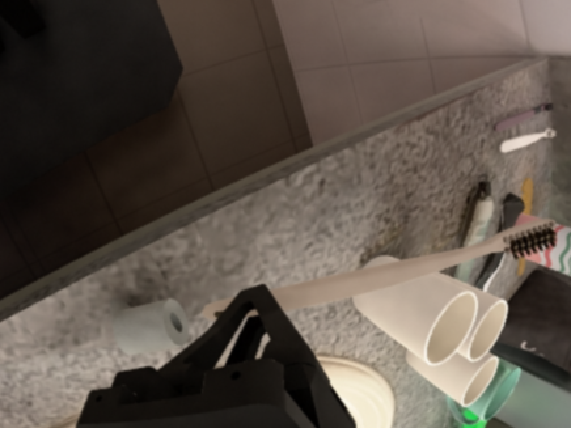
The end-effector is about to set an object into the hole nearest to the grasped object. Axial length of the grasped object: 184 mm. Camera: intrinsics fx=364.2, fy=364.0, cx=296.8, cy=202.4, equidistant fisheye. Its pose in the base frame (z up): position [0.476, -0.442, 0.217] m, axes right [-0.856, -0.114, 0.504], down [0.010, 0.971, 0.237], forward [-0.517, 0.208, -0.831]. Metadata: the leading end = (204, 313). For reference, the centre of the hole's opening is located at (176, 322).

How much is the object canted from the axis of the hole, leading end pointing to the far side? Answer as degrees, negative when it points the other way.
+9.6

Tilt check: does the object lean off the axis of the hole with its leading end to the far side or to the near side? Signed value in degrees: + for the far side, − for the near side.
+9.6

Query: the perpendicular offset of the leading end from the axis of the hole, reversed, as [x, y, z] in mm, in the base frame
[-0.5, 1.5, 0.5]

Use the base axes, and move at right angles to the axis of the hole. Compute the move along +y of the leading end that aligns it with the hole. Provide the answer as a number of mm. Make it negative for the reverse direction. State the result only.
+1

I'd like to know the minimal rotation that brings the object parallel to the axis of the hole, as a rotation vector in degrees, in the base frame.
[3, -9, -3]

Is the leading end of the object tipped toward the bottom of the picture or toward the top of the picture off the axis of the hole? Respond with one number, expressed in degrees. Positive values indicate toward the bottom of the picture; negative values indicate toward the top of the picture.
-2.9
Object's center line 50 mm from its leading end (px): (287, 298)
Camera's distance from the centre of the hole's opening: 21.4 cm
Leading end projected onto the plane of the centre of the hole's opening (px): (175, 319)
